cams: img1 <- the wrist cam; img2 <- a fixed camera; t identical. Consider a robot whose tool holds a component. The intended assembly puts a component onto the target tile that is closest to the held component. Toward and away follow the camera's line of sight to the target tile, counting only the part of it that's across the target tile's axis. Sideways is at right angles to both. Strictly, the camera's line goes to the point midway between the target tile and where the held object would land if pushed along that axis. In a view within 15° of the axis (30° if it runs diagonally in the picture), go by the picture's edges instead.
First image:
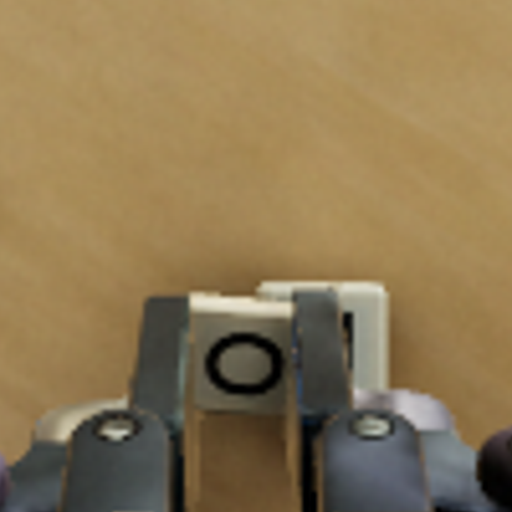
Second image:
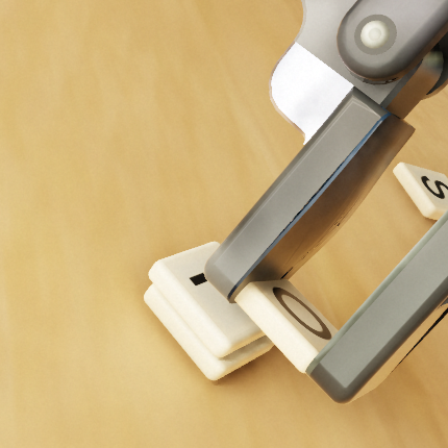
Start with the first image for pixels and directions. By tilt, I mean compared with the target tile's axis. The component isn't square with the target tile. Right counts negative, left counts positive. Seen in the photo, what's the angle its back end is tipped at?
-4.7°

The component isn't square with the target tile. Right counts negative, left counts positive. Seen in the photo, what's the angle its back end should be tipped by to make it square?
4.7°

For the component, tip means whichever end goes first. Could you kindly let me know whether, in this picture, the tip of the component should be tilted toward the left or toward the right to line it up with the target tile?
The tip should be tilted toward the right.

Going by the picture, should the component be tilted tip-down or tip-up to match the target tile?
tip-down

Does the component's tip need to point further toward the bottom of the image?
Yes

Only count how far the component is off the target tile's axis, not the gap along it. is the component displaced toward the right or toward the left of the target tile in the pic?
toward the left

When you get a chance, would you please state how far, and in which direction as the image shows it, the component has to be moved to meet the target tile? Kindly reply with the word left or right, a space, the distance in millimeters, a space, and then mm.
right 12.4 mm

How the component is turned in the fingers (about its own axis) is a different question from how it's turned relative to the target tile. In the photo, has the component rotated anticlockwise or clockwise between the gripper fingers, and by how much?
It has rotated 7.5° clockwise between the fingers.

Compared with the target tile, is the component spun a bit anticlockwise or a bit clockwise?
clockwise
